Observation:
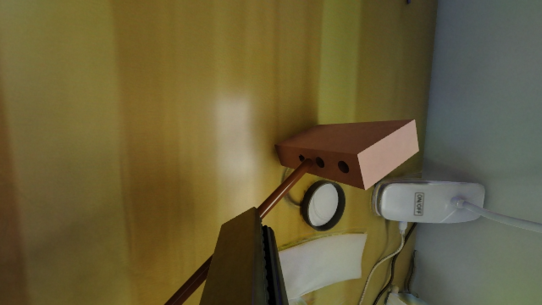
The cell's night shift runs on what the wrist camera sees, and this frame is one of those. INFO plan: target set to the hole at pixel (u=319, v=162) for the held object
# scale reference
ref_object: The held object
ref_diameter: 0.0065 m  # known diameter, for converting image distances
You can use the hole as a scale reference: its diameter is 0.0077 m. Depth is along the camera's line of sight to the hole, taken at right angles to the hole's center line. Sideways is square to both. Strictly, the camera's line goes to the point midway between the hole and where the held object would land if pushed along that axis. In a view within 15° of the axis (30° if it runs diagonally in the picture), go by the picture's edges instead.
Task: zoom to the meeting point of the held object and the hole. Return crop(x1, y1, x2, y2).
crop(260, 100, 360, 200)
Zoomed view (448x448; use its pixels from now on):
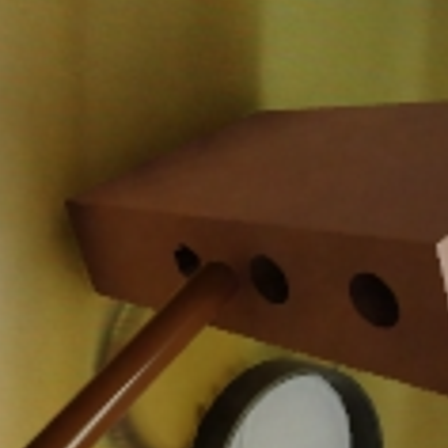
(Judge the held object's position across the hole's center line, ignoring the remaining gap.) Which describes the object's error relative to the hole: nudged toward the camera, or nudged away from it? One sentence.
It's nudged away from the camera.
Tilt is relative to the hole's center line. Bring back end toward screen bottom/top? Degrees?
Toward screen top, 15°
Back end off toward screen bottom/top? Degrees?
Toward screen bottom, 15°
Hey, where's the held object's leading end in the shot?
[224, 273]
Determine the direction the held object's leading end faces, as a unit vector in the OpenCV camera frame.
[0.68, -0.61, 0.41]
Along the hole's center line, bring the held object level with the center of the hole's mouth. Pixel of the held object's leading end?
[231, 269]
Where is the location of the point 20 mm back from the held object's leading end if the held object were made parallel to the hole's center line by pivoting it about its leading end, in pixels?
[118, 332]
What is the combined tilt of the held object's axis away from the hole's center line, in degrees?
15
